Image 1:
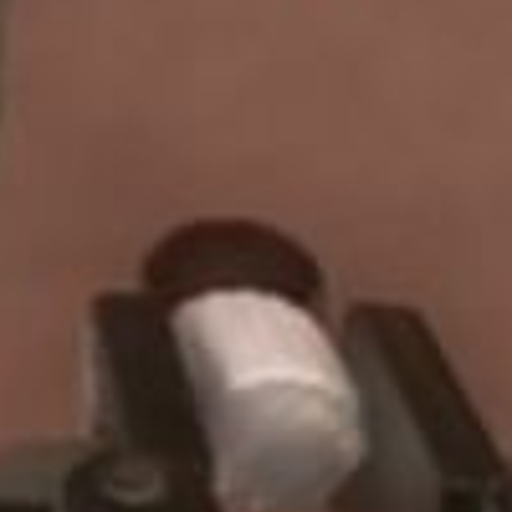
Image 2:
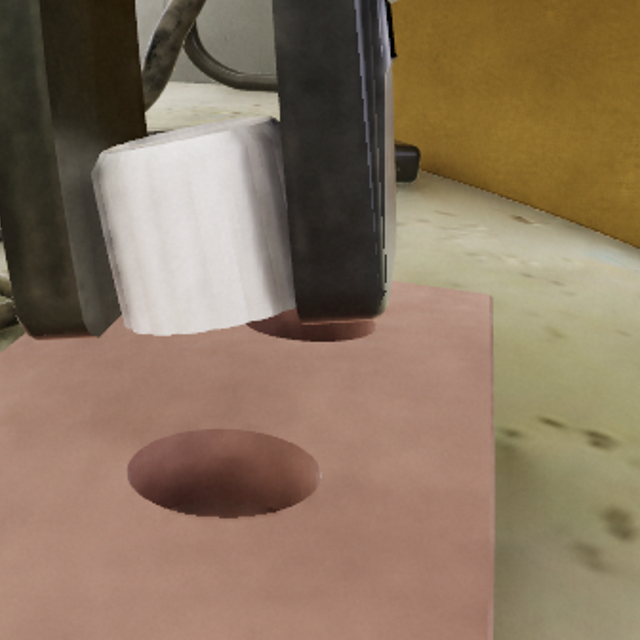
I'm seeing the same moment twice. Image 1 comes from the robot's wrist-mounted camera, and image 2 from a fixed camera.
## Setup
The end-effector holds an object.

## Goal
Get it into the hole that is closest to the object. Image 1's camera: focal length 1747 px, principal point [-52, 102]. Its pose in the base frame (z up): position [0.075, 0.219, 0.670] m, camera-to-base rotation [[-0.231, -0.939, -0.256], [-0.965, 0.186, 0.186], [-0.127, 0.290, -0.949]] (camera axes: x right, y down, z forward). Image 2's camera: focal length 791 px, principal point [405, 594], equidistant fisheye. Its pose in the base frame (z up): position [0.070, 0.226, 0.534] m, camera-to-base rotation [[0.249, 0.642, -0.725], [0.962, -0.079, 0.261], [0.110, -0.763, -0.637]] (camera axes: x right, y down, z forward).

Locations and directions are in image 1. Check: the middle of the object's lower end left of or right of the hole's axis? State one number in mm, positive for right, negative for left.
0.0

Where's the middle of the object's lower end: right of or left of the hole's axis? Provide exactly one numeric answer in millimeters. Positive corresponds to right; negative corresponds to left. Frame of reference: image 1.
0.0

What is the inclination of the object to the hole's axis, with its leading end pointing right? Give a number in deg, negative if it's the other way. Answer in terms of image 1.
-12

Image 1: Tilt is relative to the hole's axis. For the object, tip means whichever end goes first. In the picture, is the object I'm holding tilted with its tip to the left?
Yes

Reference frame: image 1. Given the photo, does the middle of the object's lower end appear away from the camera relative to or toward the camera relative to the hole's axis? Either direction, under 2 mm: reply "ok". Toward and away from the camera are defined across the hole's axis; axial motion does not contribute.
ok
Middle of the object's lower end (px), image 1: [235, 365]
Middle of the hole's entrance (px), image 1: [231, 294]
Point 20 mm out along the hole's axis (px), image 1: [236, 375]
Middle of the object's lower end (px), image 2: [222, 300]
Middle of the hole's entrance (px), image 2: [223, 469]
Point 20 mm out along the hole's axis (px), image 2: [222, 283]
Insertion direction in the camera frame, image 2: [-0.11, 0.76, 0.64]
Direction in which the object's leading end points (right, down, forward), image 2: [0.10, 0.76, 0.64]
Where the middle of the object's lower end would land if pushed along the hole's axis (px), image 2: [223, 470]
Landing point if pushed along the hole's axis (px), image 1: [230, 291]

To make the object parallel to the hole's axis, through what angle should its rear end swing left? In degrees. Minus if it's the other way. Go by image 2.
-12

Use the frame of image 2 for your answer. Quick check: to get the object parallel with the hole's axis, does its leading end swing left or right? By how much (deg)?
12° left
